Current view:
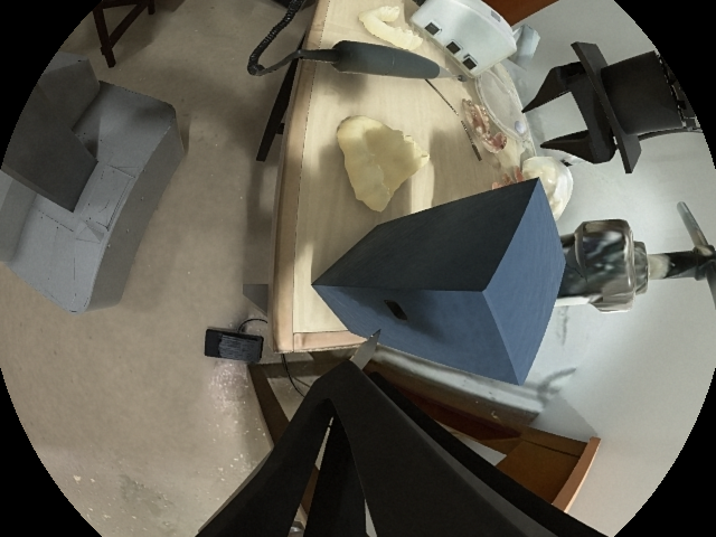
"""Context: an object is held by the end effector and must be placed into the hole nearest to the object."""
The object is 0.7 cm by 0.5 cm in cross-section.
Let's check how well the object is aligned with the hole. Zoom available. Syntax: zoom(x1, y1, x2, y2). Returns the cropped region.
zoom(330, 270, 450, 390)
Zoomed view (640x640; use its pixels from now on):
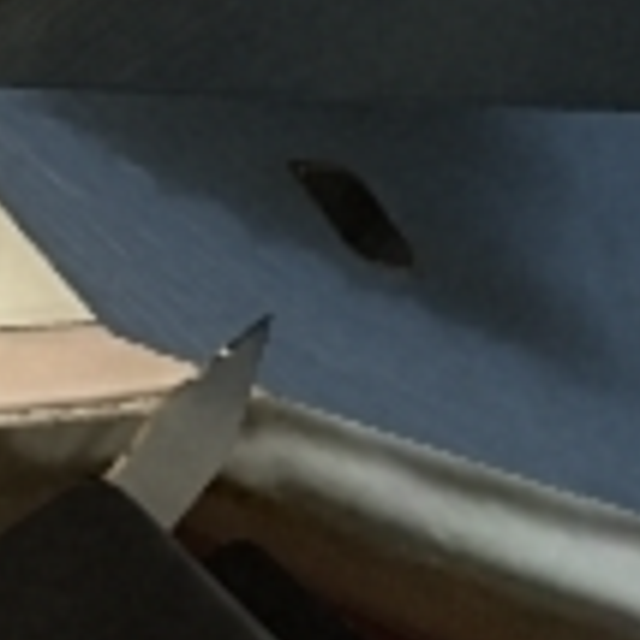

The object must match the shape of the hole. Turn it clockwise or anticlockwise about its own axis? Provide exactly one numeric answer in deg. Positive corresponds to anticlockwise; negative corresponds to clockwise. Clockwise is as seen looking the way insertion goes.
2

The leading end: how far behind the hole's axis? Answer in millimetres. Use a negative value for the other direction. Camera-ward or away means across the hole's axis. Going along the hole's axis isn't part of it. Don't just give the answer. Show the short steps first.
Leading end at (270, 316), hole at (356, 218)
Gap along the axis ≈ 6.4 mm
Pushed straight in, it lands at (333, 245)
Its miss has a component of 35.3 px away from the viewer
Scale that way ≈ 6.07 px/mm
Offset = 35.3 / 6.07 = 5.8 mm
Final answer: 5.8

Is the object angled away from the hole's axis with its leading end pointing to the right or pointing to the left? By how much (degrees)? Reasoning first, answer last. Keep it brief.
Leading end at (270, 316)
10 mm back along its center line: (178, 443)
If it were straight, that would be at (163, 433)
The difference has a component of 17.7 px to the right
At about 16.58 px/mm, that's 17.7 / 16.58 = 1.1 mm
Its back end leans asin(1.1 / 10) = 6° that way, so its leading end points to the left
Final answer: 6° left
